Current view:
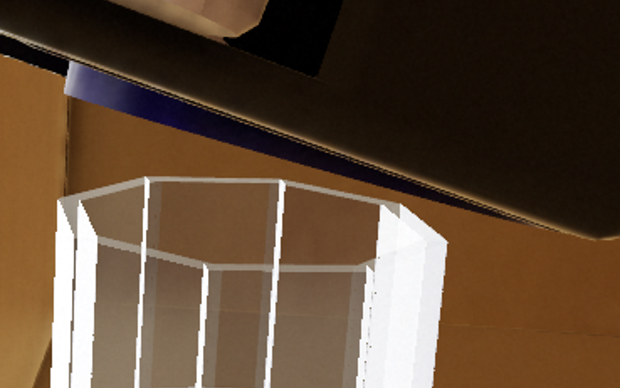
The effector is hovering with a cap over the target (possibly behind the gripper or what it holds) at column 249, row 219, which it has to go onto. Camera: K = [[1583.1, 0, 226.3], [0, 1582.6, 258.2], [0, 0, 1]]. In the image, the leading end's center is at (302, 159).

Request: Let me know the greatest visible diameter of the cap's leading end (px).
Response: 502

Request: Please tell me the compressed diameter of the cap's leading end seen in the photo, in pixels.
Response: 10

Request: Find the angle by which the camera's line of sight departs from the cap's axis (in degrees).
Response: 89.0

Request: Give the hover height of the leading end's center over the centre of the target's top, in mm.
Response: 5

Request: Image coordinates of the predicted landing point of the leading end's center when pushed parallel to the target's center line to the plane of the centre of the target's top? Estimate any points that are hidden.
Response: (296, 237)

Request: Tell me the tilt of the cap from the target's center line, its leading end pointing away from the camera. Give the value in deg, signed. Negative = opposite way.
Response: -10.6

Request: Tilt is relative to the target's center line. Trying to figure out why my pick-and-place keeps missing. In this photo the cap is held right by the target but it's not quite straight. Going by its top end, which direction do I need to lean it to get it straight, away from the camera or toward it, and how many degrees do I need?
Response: Toward the camera, 10.6°

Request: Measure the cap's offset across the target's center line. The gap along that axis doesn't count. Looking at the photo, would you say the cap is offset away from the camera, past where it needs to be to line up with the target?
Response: No

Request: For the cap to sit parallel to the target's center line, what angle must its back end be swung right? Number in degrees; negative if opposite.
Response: -11.6

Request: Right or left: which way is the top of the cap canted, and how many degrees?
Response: Right, 11.6 degrees
